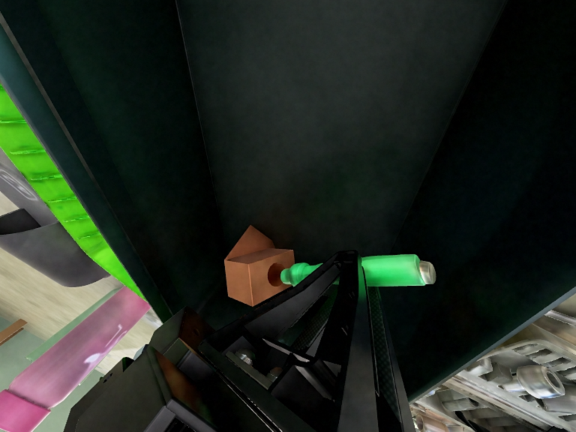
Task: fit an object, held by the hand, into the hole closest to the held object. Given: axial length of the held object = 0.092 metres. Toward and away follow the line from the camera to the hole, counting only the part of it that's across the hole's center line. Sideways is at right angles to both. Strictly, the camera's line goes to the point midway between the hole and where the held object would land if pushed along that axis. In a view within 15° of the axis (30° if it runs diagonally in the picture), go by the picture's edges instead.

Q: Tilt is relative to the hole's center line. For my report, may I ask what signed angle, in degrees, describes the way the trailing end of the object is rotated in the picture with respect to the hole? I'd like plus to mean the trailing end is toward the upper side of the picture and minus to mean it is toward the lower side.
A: +9°
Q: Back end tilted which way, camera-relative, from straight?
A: Toward the camera.
